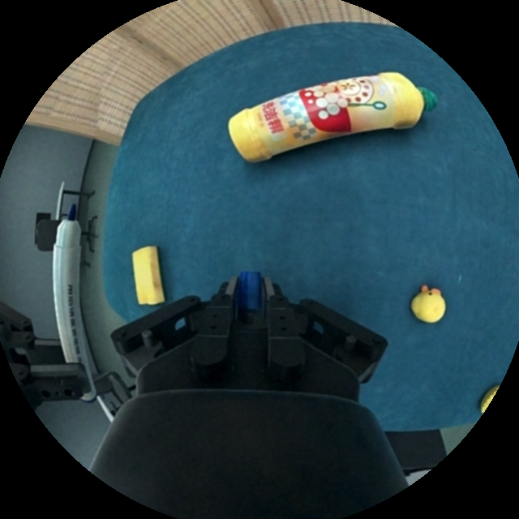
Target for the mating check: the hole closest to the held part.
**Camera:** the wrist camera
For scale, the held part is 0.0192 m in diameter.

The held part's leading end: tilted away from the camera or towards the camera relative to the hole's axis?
Towards
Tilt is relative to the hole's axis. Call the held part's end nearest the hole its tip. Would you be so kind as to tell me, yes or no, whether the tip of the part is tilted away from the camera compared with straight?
No
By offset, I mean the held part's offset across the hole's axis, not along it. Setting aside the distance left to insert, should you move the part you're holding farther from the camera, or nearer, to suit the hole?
Nearer
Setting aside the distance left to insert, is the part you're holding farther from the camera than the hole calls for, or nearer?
Farther
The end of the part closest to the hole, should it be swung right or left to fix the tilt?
It should be swung left.
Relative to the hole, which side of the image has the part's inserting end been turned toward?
Right
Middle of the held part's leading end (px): (249, 306)
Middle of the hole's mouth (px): (248, 318)
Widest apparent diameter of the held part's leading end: 23 px
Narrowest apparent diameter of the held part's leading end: 4 px
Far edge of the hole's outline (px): (249, 312)
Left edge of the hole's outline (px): (235, 314)
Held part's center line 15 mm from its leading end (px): (250, 288)
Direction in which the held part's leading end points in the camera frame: [-0.02, 1.00, -0.08]
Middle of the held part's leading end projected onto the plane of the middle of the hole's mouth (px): (248, 311)
